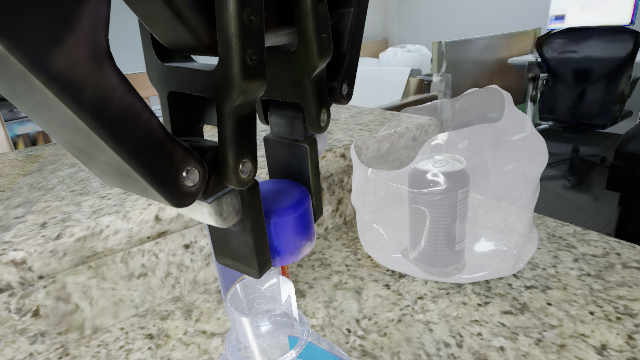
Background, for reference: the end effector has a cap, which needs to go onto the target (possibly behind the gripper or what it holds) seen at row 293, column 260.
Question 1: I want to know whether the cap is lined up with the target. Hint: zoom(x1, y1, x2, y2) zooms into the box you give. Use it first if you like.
zoom(170, 140, 370, 340)
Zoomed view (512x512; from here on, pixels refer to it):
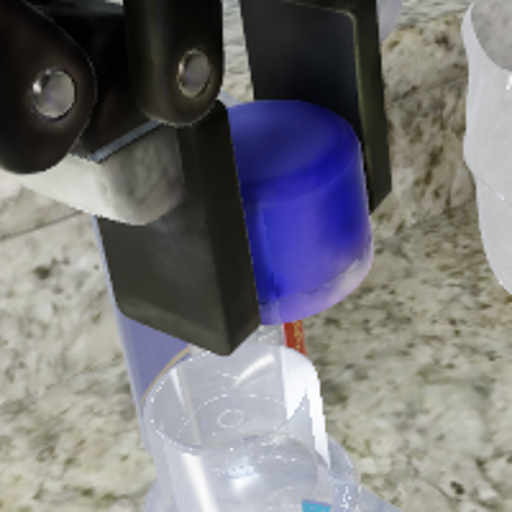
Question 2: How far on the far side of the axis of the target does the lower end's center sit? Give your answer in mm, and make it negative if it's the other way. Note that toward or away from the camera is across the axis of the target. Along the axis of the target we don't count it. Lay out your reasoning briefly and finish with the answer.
Lower end at (275, 259), target at (231, 393)
Gap along the axis ≈ 12.3 mm
Pushed straight on, it lands at (285, 325)
Its miss has a component of 54.8 px further from the camera
Scale that way ≈ 3.91 px/mm
Offset = 54.8 / 3.91 = 14.0 mm
=> 14.0
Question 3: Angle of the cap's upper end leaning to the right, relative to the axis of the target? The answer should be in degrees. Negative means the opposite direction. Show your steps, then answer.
Lower end at (275, 259)
20 mm back along its center line: (257, 149)
If it were straight, that would be at (257, 143)
The difference has a component of 1.6 px to the left
At about 6.87 px/mm, that's 1.6 / 6.87 = 0.2 mm
Its upper end leans asin(0.2 / 20) = 1° that way, so its lower end points to the right
=> -1
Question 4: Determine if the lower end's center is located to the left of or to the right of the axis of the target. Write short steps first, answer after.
Lower end at (275, 259), target at (231, 393)
Gap along the axis ≈ 12.3 mm
Pushed straight on, it lands at (285, 325)
Its miss has a component of 64.5 px to the right
Scale that way ≈ 6.65 px/mm
Offset = 64.5 / 6.65 = 9.7 mm
=> Right
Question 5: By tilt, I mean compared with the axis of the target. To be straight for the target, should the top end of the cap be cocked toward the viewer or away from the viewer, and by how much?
Away from the viewer, 6°
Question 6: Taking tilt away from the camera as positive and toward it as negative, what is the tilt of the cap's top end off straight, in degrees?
-6°
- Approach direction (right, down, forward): [0.09, 0.92, 0.37]
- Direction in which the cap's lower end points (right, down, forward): [0.08, 0.88, 0.47]
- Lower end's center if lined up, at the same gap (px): (218, 322)
